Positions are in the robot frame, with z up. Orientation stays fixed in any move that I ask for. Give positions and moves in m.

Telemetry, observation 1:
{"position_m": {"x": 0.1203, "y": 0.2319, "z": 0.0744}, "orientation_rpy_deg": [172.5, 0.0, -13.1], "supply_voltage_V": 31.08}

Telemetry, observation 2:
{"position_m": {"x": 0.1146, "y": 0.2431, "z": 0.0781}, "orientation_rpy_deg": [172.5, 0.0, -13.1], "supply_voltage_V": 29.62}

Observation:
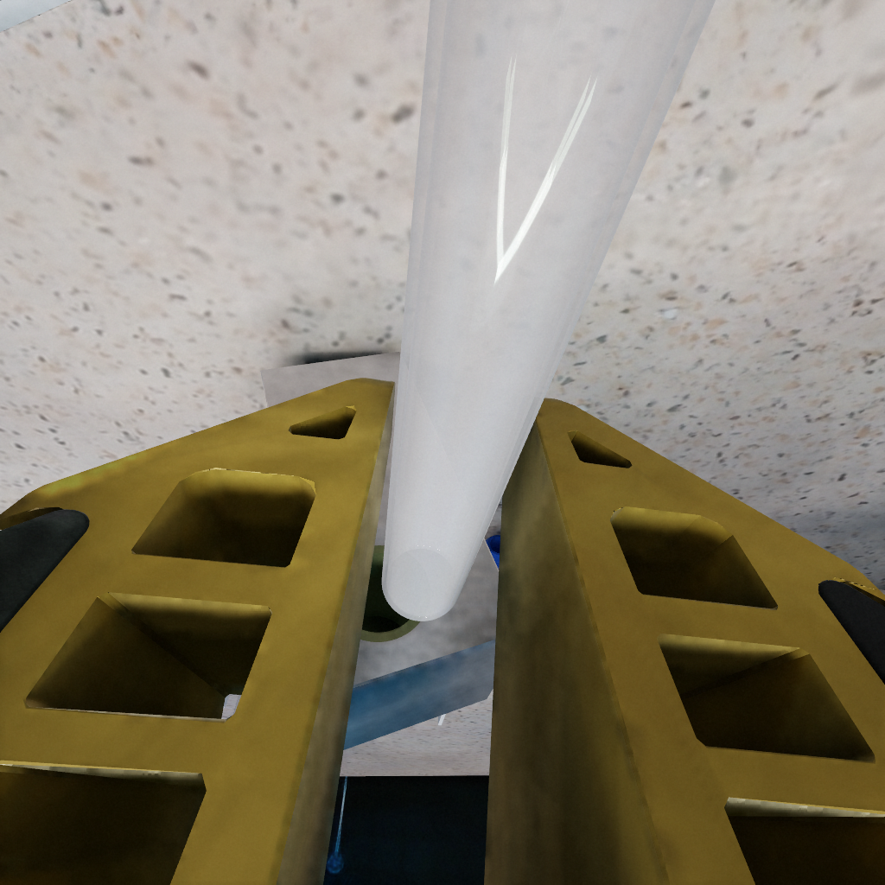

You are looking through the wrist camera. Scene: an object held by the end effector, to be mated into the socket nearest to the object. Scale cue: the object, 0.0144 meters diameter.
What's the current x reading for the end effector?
0.1146 m
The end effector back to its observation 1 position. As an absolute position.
{"x": 0.1203, "y": 0.2319, "z": 0.0744}
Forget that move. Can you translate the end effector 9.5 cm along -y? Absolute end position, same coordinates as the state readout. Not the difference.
{"x": 0.1146, "y": 0.1481, "z": 0.0781}
